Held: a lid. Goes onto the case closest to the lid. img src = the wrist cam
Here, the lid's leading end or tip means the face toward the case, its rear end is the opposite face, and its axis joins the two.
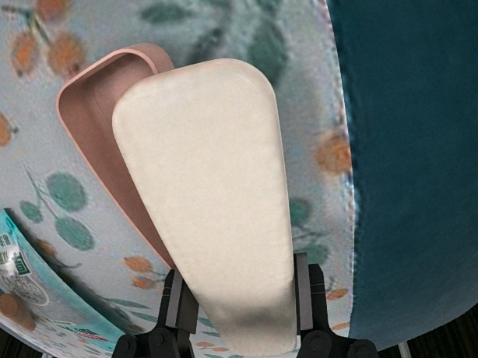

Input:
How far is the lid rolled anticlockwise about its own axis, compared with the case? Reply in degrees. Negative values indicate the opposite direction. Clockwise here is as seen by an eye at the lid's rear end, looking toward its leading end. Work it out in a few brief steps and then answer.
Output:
Across its leading end, its midline runs from [193, 284] to [294, 277]
Matched to the case, that would run from [195, 288] to [293, 273]
So it's rolled about 8° clockwise
So: -8

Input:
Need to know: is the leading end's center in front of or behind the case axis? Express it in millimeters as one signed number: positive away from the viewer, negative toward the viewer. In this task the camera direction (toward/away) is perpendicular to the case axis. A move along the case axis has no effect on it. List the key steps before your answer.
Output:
Leading end at [242, 282], case at [201, 255]
Gap along the axis ≈ 8.9 mm
Pushed straight on, it lands at [242, 267]
Its miss has a component of 10.5 px away from the viewer
Scale that way ≈ 1.14 px/mm
Offset = 10.5 / 1.14 = 9.2 mm
So: 9.2

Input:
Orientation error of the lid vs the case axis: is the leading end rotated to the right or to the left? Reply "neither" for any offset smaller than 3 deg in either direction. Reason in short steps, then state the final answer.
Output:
Leading end at [242, 282]
10 mm back along its center line: [241, 298]
If it were straight, that would be at [242, 299]
The difference has a component of 1.4 px to the left
At about 2.09 px/mm, that's 1.4 / 2.09 = 0.7 mm
Its rear end leans asin(0.7 / 10) = 4° that way, so its leading end points to the right
So: Right

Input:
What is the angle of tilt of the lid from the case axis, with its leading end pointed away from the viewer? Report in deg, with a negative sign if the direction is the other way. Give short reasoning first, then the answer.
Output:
Leading end at [242, 282]
10 mm back along its center line: [241, 298]
If it were straight, that would be at [242, 299]
The difference has a component of 0.5 px toward the viewer
At about 0.96 px/mm, that's 0.5 / 0.96 = 0.5 mm
Its rear end leans asin(0.5 / 10) = 3° that way, so its leading end points away from the viewer
So: 3
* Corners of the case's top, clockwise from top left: [45, 97], [141, 34], [284, 319], [228, 327]
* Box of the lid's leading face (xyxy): [107, 49, 297, 348]
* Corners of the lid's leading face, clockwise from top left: [107, 91], [267, 49], [297, 345], [233, 348]
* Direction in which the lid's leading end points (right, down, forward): [0.06, -0.55, 0.83]
